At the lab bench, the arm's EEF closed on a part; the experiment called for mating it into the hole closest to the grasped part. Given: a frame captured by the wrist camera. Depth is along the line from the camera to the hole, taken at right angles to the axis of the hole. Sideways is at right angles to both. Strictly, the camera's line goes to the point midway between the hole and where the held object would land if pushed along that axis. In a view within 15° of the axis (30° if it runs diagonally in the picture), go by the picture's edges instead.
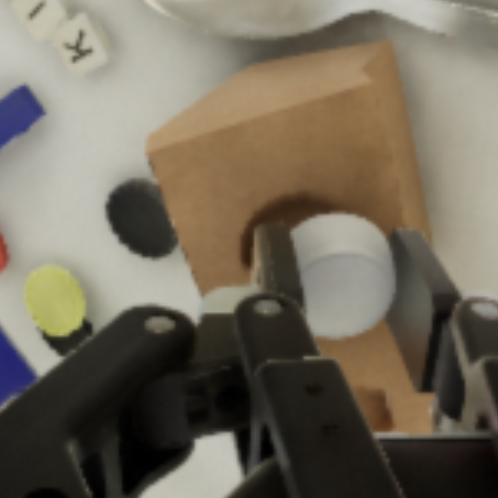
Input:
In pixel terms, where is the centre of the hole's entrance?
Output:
[299, 248]
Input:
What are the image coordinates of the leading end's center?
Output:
[332, 263]
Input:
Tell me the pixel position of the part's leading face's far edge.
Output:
[349, 305]
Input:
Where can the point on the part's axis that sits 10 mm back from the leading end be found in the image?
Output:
[338, 288]
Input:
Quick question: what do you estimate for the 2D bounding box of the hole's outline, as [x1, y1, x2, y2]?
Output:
[239, 192, 357, 299]
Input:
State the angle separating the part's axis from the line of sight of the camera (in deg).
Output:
36.3°
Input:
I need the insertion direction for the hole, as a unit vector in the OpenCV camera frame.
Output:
[-0.06, -0.49, 0.87]
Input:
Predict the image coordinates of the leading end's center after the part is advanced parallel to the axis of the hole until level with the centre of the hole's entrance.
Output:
[323, 242]
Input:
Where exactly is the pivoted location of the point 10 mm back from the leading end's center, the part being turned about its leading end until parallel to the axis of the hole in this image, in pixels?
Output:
[341, 283]
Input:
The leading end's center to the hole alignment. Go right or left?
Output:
Left
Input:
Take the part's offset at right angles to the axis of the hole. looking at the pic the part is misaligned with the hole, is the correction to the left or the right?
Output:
to the left
